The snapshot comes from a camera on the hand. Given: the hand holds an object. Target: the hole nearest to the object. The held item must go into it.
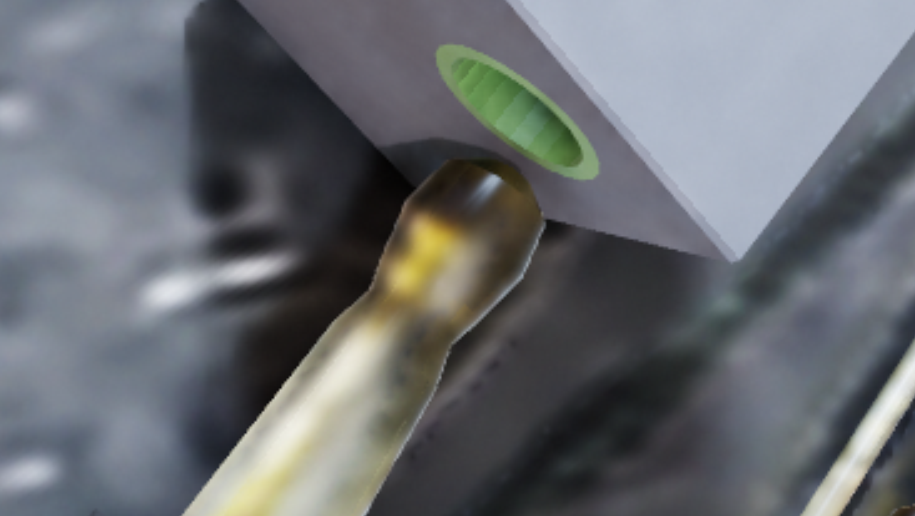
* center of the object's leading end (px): (509, 174)
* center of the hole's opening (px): (516, 113)
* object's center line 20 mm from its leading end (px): (367, 379)
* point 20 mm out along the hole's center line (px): (353, 319)
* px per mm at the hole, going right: 13.3
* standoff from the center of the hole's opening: 1.2 mm
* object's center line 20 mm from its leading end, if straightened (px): (355, 370)
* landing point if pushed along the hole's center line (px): (518, 163)
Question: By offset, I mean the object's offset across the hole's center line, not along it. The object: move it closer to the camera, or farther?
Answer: Closer
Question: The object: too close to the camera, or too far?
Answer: Too far
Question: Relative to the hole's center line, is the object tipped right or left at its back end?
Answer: right
